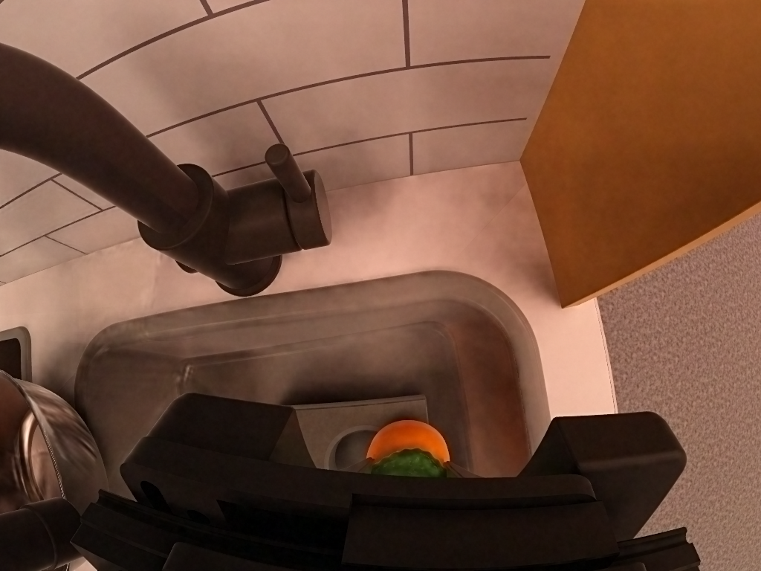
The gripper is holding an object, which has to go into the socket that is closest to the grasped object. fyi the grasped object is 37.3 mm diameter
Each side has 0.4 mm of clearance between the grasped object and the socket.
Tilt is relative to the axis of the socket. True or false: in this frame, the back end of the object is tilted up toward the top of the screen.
False
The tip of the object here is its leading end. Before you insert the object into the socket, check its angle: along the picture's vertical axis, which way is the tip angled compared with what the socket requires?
Up
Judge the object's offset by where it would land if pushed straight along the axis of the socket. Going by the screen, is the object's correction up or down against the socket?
The correction is down on the screen.
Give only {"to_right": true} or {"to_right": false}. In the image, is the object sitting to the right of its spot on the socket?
{"to_right": true}
